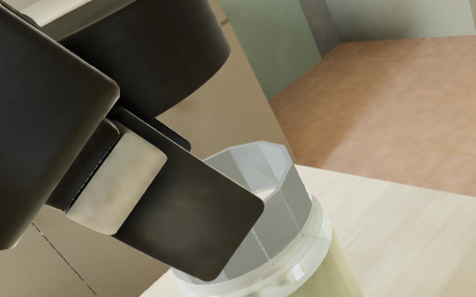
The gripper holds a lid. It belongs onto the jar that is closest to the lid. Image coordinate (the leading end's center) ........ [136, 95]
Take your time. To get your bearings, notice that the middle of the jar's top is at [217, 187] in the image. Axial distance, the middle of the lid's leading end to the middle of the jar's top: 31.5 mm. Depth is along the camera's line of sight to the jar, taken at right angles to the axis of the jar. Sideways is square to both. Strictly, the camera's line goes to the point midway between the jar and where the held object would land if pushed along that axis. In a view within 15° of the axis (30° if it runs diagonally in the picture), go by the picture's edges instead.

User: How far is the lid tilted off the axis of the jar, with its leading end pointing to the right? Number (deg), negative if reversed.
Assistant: 0

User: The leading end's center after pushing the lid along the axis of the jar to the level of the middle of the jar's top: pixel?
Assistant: [201, 199]

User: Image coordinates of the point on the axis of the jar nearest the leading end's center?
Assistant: [155, 83]

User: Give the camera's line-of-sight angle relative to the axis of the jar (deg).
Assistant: 64

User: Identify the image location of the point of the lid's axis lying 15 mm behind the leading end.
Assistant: [99, 34]

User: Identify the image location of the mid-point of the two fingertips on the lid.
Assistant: [204, 204]

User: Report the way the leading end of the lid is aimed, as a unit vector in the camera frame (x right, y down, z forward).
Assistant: [0.36, 0.77, 0.52]

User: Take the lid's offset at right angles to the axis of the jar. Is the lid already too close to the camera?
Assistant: Yes

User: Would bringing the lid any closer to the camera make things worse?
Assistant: Yes
